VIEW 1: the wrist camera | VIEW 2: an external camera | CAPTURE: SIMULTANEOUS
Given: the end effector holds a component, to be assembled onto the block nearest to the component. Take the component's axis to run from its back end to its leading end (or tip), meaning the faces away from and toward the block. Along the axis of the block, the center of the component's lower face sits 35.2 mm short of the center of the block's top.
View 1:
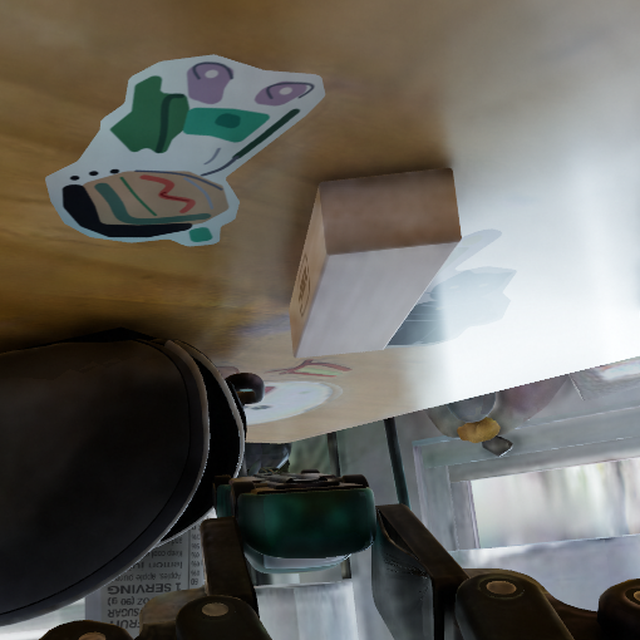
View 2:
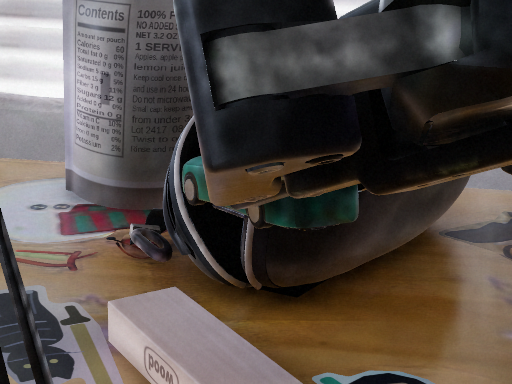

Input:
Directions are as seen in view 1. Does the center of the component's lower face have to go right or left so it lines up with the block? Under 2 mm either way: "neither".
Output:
Right

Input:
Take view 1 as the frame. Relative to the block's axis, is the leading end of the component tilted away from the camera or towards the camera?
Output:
Towards

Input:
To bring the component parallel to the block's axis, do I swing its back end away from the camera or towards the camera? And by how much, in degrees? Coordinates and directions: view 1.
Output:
Towards, 8.0 deg

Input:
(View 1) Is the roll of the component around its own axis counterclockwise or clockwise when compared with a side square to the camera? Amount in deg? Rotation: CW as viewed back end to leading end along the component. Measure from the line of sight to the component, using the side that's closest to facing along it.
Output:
Clockwise, 9.4 deg

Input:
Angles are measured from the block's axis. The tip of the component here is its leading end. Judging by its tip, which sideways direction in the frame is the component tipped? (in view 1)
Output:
Right

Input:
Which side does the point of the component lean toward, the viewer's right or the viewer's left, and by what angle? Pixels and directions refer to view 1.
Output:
The viewer's right, 1.8°

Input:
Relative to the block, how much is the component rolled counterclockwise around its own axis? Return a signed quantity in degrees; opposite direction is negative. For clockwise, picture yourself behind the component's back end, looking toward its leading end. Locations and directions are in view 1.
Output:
-5.1
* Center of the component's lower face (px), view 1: (280, 473)
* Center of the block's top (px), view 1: (361, 311)
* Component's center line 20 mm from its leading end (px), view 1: (286, 562)
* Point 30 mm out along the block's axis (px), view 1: (375, 441)
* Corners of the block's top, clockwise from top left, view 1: (325, 254), (465, 240), (385, 350), (292, 359)
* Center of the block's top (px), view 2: (199, 340)
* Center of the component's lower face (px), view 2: (263, 212)
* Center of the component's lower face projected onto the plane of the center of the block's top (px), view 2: (259, 322)
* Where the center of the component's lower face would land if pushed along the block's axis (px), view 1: (265, 322)

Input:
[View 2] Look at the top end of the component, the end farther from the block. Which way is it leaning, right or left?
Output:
Left

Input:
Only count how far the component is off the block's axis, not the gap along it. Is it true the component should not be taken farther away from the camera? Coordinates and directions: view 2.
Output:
Yes
